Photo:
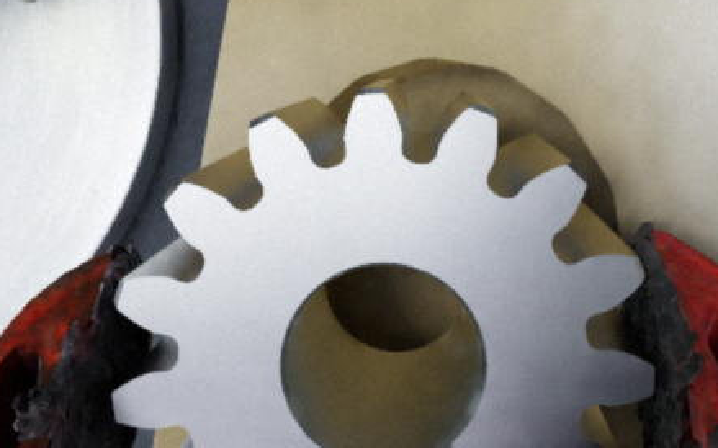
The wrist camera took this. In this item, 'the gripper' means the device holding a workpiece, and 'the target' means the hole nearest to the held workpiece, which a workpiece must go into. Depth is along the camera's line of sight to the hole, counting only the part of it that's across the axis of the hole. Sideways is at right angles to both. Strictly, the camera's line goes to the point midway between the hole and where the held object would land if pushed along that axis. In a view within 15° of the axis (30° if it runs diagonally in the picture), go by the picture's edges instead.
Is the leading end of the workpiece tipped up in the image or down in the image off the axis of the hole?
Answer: Up
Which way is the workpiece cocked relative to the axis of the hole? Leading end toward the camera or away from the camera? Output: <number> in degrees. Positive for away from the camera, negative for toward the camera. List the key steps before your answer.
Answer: Leading end at [397, 279]
20 mm back along its center line: [387, 342]
If it were straight, that would be at [298, 320]
The difference has a component of 67.0 px toward the camera
At about 10.52 px/mm, that's 67.0 / 10.52 = 6.4 mm
Its back end leans asin(6.4 / 20) = 19° that way, so its leading end points away from the camera
Answer: 19
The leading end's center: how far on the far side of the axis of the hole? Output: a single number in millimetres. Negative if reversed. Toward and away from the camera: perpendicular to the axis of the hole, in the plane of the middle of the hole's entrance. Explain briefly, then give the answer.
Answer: Leading end at [397, 279], hole at [432, 247]
Gap along the axis ≈ 8.8 mm
Pushed straight in, it lands at [429, 266]
Its miss has a component of 9.5 px away from the camera
Scale that way ≈ 7.93 px/mm
Offset = 9.5 / 7.93 = 1.2 mm
Answer: 1.2
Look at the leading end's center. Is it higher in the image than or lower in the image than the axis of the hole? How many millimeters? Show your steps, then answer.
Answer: Leading end at [397, 279], hole at [432, 247]
Gap along the axis ≈ 8.8 mm
Pushed straight in, it lands at [429, 266]
Its miss has a component of 15.9 px down in the image
Scale that way ≈ 8.83 px/mm
Offset = 15.9 / 8.83 = 1.8 mm
Answer: Lower, 1.8 mm
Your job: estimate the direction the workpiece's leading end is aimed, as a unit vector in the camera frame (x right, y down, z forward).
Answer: [-0.01, 0.00, 1.00]
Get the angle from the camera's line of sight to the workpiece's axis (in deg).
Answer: 15°
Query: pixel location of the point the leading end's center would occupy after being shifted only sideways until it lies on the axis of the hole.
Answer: [400, 259]
